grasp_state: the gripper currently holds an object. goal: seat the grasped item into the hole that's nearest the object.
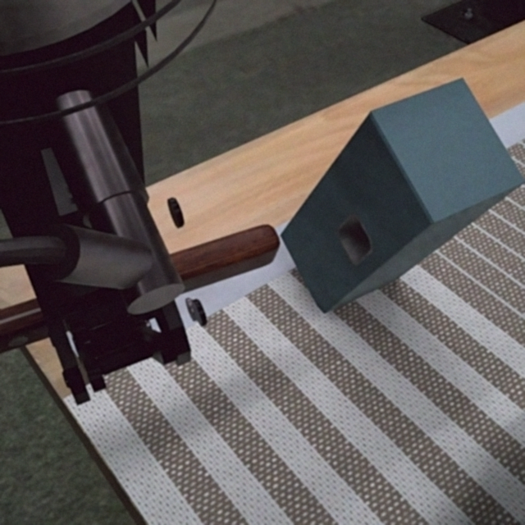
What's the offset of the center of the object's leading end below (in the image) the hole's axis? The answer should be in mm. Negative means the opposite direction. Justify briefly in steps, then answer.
Leading end at [275, 241], hole at [354, 239]
Gap along the axis ≈ 26.8 mm
Pushed straight in, it lands at [342, 213]
Its miss has a component of 28.5 px up in the image
Scale that way ≈ 2.95 px/mm
Offset = 28.5 / 2.95 = 9.7 mm
Answer: -9.7
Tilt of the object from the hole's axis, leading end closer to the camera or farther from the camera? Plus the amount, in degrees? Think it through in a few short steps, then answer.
Leading end at [275, 241]
50 mm back along its center line: [129, 289]
If it were straight, that would be at [134, 300]
The difference has a component of 0.3 px farther from the camera
At about 0.66 px/mm, that's 0.3 / 0.66 = 0.5 mm
Its rear end leans asin(0.5 / 50) = 1° that way, so its leading end points closer to the camera
Answer: 1° closer
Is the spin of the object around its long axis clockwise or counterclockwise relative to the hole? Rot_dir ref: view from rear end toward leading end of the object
counterclockwise
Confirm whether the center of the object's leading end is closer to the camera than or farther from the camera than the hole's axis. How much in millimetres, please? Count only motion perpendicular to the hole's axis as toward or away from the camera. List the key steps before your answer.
Leading end at [275, 241], hole at [354, 239]
Gap along the axis ≈ 26.8 mm
Pushed straight in, it lands at [342, 213]
Its miss has a component of 0.8 px farther from the camera
Scale that way ≈ 1.4 px/mm
Offset = 0.8 / 1.4 = 0.6 mm
Answer: 0.6 mm farther
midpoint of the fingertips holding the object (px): [94, 312]
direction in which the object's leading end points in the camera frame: [0.89, -0.30, 0.35]
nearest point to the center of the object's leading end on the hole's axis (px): [287, 268]
